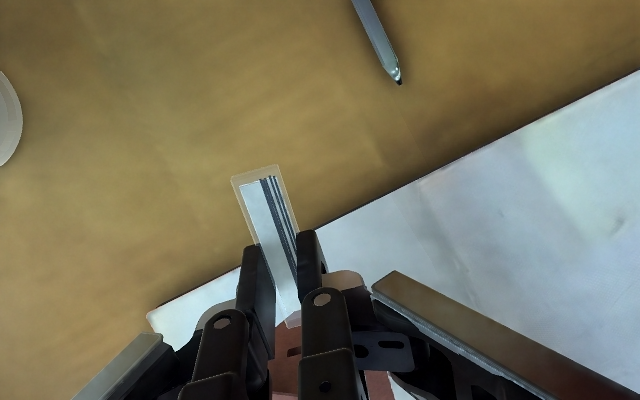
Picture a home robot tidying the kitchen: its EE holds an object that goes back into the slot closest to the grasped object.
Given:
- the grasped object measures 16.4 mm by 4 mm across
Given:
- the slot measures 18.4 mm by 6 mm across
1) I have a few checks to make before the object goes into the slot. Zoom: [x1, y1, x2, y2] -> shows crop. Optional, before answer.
[190, 160, 420, 390]
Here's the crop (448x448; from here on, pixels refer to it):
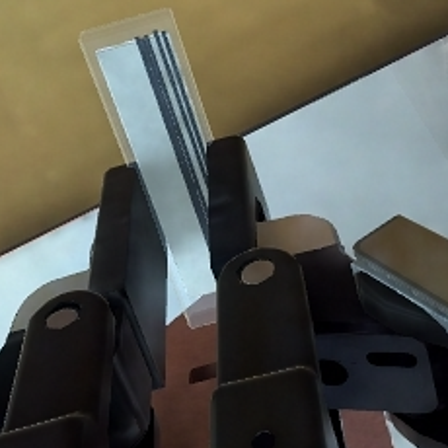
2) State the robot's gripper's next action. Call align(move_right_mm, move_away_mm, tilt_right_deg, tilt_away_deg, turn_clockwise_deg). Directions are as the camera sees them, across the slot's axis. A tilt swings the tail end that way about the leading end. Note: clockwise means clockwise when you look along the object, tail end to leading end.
align(-2.1, -8.0, 1, 16, 1)
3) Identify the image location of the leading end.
(227,313)
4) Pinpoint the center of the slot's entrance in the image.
(233,364)
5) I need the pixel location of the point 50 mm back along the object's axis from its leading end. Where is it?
(154,106)
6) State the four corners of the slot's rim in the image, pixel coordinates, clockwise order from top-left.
(190,369), (277,344), (278,359), (188,385)
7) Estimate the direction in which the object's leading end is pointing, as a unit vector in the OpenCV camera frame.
[0.25, 0.87, 0.43]
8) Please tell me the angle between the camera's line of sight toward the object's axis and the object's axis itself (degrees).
49.6 degrees
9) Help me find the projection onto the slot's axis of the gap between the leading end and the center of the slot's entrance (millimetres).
6.8 mm
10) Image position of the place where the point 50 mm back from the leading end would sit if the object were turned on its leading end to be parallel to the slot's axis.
(153,85)
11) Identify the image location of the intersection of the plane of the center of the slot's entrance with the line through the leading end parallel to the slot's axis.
(237,343)
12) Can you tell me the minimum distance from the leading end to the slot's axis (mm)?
8.3 mm
